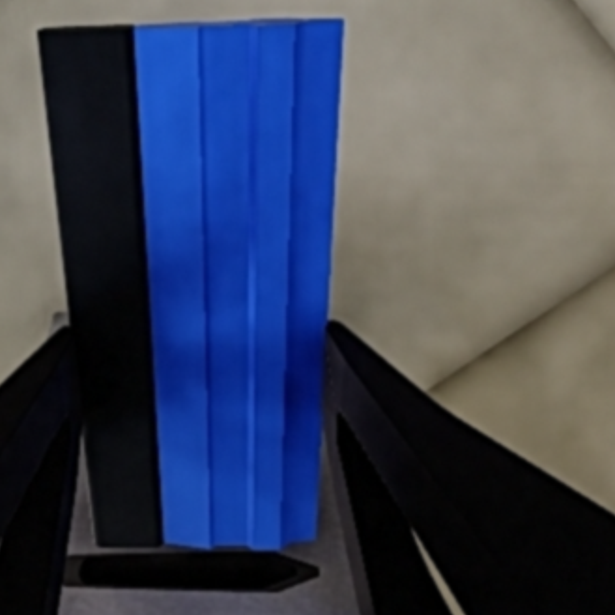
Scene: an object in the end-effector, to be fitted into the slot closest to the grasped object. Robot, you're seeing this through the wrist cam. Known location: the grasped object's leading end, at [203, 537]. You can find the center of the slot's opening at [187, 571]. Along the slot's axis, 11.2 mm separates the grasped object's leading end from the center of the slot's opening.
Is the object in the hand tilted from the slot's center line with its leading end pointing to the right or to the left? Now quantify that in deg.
0°
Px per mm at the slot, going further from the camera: 5.2

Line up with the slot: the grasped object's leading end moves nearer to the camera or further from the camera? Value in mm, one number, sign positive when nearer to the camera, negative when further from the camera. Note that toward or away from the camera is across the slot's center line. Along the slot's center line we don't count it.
-0.1
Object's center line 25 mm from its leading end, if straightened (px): [201, 449]

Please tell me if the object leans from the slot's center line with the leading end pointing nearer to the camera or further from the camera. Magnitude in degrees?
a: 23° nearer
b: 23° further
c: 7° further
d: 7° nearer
d
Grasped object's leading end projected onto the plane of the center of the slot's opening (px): [204, 571]
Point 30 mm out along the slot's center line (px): [183, 472]
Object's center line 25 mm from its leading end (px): [200, 435]
